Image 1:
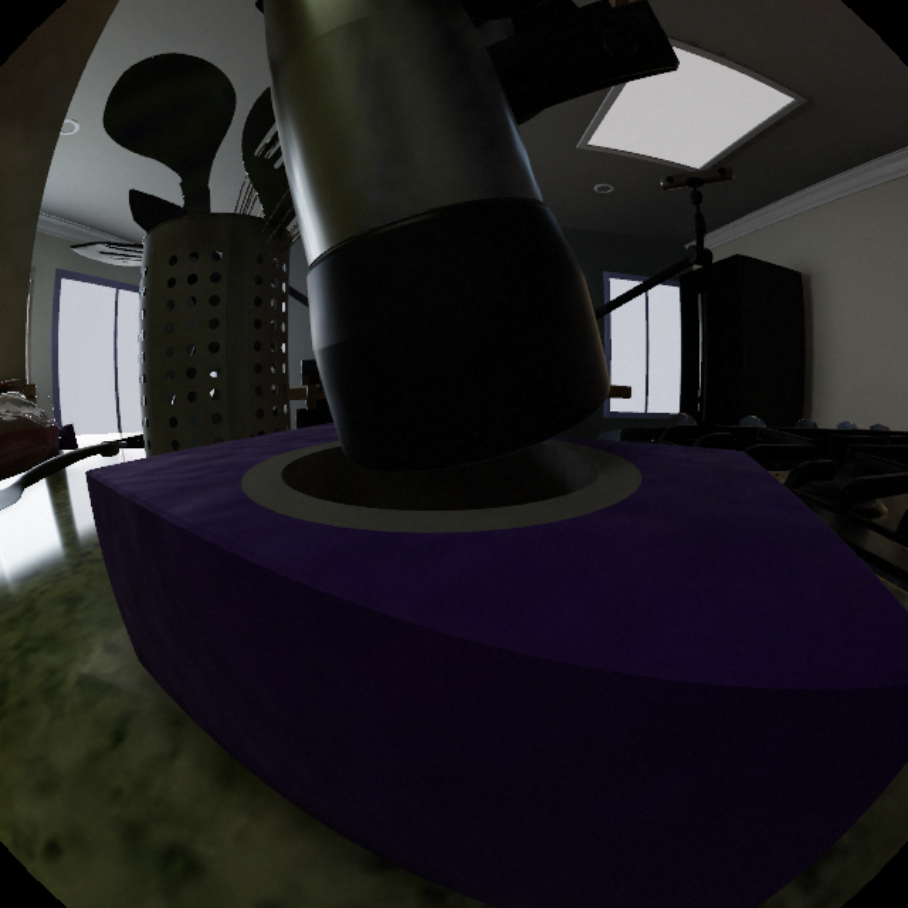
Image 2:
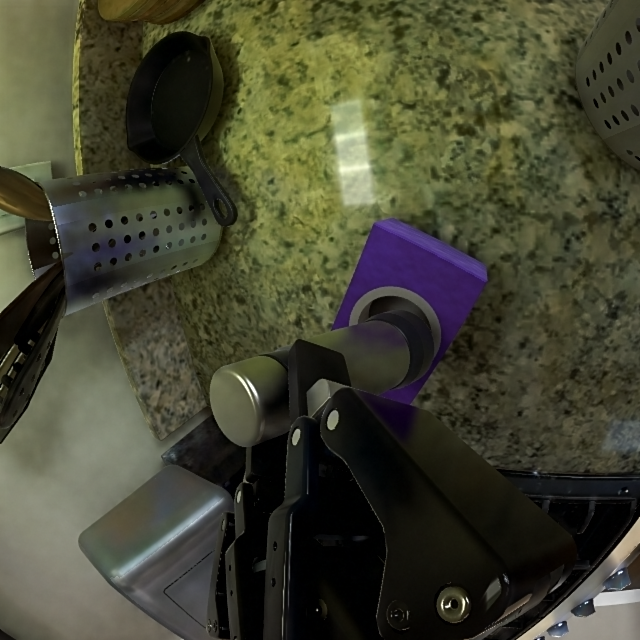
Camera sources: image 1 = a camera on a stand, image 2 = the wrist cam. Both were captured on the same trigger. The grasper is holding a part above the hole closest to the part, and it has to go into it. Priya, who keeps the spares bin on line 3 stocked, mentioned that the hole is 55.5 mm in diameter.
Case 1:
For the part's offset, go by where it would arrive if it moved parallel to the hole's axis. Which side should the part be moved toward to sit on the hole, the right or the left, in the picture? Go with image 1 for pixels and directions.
left
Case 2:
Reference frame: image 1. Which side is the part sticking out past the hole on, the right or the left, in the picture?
right
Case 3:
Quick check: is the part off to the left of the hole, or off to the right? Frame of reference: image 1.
It's off to the right.
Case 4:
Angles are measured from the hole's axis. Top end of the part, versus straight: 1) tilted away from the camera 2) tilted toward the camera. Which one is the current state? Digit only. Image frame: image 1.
2
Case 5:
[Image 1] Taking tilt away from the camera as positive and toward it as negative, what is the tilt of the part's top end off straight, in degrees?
-10.8°
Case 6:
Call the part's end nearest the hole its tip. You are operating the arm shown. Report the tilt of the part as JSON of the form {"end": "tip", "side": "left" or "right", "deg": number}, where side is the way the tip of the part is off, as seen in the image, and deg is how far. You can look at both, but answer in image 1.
{"end": "tip", "side": "right", "deg": 14.6}
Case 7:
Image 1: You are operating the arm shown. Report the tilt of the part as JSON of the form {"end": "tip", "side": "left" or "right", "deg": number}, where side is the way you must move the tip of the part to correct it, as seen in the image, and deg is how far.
{"end": "tip", "side": "left", "deg": 14.6}
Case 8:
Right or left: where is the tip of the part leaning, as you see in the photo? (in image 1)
right
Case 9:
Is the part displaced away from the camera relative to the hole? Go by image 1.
Yes
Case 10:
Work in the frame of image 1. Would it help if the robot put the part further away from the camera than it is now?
No
